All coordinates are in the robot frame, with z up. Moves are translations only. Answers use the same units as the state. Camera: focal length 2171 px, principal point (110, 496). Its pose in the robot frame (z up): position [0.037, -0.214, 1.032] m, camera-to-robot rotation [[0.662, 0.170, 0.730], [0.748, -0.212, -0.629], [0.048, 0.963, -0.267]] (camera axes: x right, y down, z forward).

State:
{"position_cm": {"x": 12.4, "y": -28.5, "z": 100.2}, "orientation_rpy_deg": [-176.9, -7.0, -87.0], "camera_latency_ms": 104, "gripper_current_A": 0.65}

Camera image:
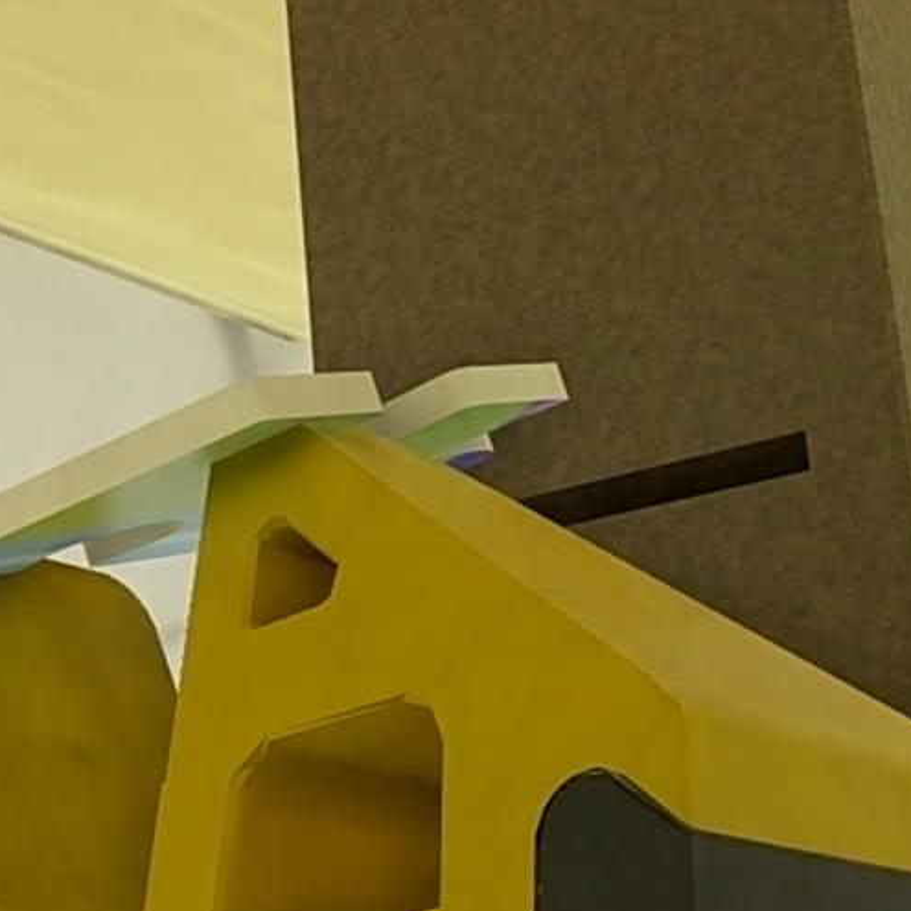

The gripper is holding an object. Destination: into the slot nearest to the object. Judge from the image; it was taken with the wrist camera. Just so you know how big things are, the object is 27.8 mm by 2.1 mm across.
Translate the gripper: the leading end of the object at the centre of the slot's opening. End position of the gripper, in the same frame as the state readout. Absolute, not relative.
{"x": 14.6, "y": -28.6, "z": 100.0}

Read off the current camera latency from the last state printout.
104 ms
